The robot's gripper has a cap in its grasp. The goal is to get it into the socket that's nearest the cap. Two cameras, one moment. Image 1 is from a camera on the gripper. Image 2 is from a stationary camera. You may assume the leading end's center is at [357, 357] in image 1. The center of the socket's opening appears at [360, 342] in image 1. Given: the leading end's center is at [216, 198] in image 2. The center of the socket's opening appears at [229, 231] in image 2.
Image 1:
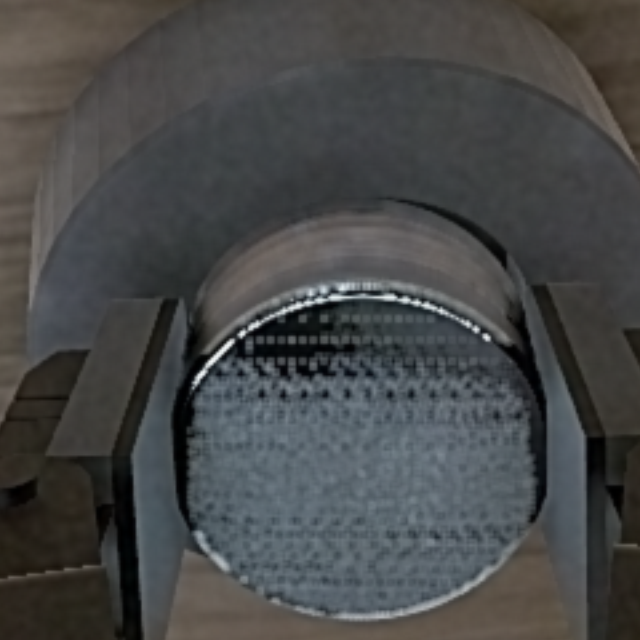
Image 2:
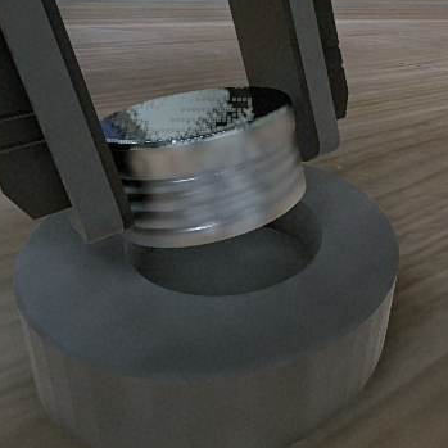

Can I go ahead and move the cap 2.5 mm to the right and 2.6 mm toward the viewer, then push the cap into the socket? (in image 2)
Not yet. Swing the cap's back end 12 degrees to the right and 8 degrees toward the viewer, pivoting on its leading end. Then make that move, and push it straight in.
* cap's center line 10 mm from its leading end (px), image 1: [359, 410]
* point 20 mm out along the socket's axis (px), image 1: [391, 481]
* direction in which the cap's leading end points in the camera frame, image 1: [-0.01, -0.29, 0.96]
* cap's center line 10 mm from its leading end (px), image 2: [205, 151]
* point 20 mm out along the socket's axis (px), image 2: [230, 141]
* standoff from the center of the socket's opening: 6.1 mm
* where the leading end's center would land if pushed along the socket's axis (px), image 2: [216, 224]
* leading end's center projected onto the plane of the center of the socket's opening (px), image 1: [348, 318]
